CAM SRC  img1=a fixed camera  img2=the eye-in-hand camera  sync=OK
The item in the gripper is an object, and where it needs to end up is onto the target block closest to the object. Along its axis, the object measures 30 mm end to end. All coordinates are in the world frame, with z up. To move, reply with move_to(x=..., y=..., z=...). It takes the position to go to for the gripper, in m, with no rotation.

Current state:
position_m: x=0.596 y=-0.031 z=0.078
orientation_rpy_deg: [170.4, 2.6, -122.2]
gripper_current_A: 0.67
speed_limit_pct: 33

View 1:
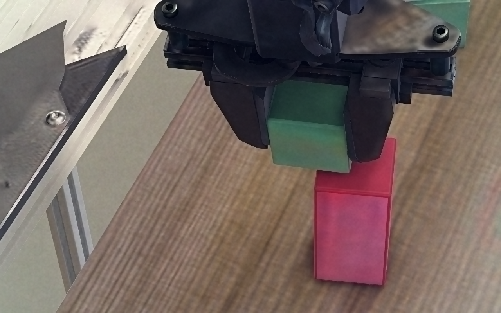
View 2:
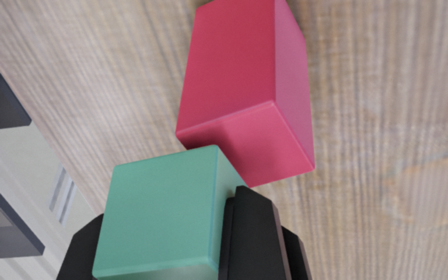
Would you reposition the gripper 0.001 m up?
move_to(x=0.596, y=-0.031, z=0.079)
